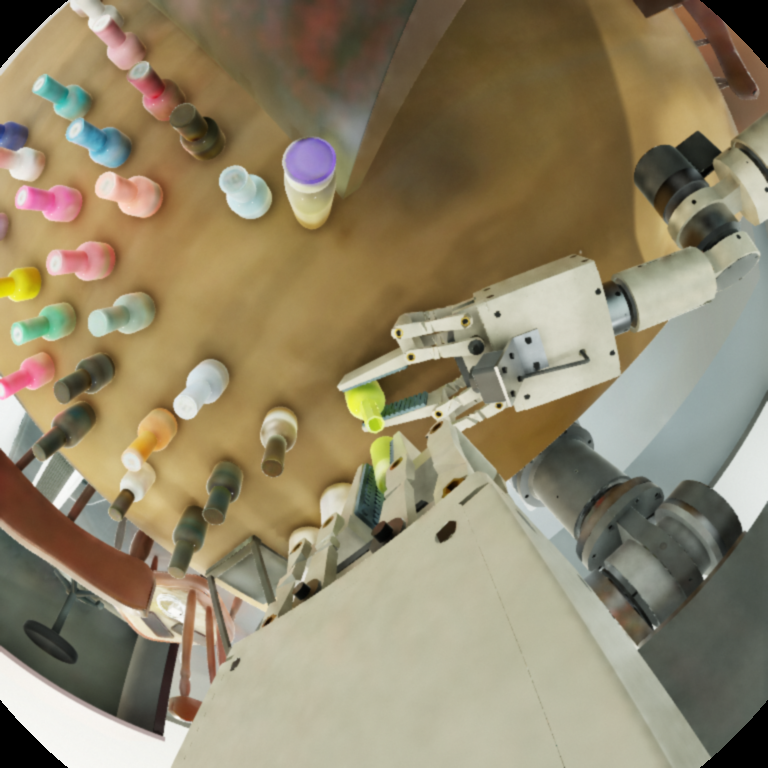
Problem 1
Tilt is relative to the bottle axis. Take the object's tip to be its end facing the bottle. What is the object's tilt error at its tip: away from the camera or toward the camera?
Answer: The tip is off by 4.7° away from the camera.
